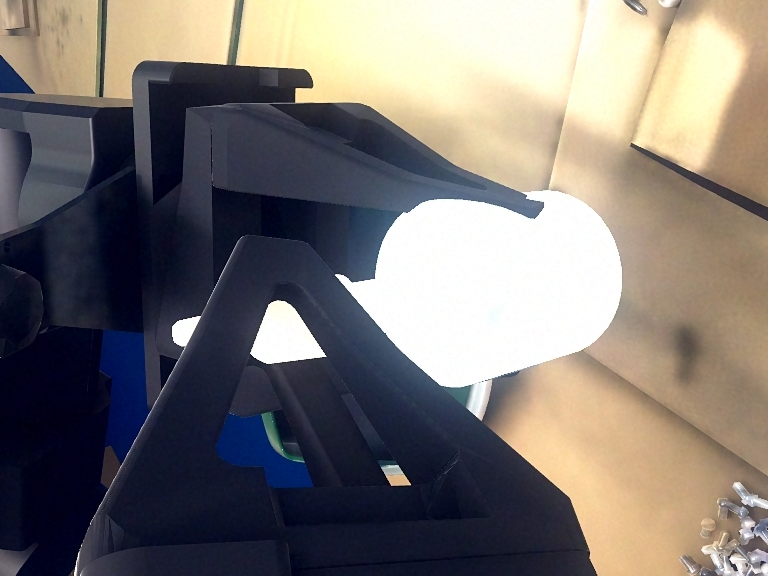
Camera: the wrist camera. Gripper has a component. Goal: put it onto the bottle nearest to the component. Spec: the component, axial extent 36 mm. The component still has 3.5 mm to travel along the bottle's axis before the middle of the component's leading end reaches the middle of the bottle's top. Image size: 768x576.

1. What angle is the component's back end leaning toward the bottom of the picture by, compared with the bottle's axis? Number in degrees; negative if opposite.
-4
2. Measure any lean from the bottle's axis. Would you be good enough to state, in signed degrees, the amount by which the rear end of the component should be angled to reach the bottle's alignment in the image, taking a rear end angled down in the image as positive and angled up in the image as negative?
+4°
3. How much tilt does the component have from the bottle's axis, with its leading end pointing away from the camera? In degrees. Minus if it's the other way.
-4
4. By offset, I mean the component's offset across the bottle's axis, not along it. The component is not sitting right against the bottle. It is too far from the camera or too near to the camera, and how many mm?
Too near to the camera, by 2 mm.
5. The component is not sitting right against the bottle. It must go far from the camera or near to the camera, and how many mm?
Far from the camera, by 2 mm.
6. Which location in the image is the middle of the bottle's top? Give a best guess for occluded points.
[349, 312]
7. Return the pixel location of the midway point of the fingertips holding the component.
[261, 272]
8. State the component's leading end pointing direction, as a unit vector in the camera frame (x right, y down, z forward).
[0.84, -0.09, 0.53]
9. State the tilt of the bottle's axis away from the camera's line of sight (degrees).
56°
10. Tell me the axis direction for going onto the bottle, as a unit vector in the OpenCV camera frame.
[0.79, -0.14, 0.60]
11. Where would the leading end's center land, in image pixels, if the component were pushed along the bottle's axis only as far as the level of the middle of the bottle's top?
[355, 311]
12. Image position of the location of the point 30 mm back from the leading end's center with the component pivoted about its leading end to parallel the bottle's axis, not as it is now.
[211, 339]
